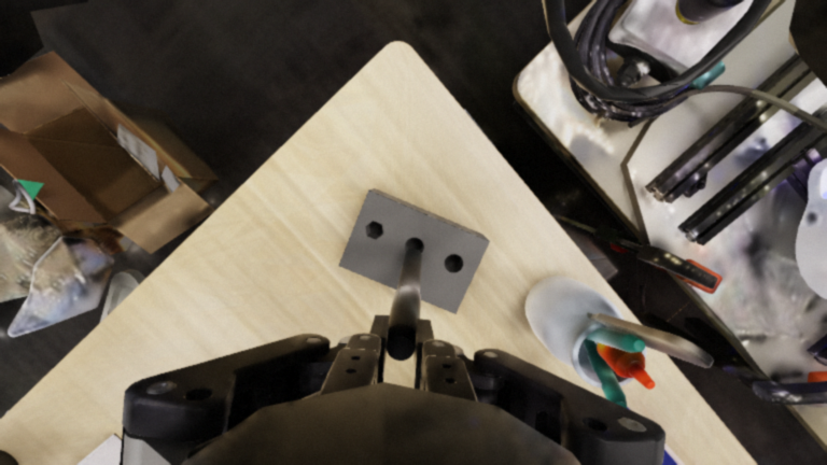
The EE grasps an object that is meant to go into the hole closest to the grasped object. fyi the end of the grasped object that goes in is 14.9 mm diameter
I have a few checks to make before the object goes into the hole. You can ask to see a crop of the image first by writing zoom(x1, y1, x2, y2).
zoom(360, 190, 470, 300)
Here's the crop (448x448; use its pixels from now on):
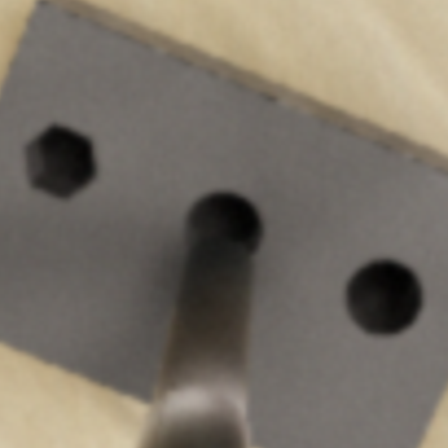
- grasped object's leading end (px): x=218, y=268
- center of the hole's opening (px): x=222, y=230
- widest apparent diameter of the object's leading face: 73 px
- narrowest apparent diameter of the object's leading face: 68 px
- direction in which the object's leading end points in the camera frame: [0.04, -0.25, 0.97]
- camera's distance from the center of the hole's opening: 29.8 cm
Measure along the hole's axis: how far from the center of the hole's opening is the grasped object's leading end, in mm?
Can't tell exactly when looking along the axis: about 0 to 22 mm. A side view would settle it.
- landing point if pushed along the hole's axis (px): x=219, y=263
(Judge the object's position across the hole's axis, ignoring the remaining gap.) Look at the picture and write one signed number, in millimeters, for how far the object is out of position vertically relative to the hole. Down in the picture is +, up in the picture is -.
+7.1 mm
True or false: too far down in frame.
True
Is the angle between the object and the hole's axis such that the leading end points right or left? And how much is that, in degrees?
right, 1°
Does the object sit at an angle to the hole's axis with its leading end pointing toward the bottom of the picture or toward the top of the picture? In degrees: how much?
up, 6°
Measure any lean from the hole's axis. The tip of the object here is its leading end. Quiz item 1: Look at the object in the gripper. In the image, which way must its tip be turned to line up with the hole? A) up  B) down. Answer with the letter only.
B
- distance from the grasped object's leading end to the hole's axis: 7.1 mm
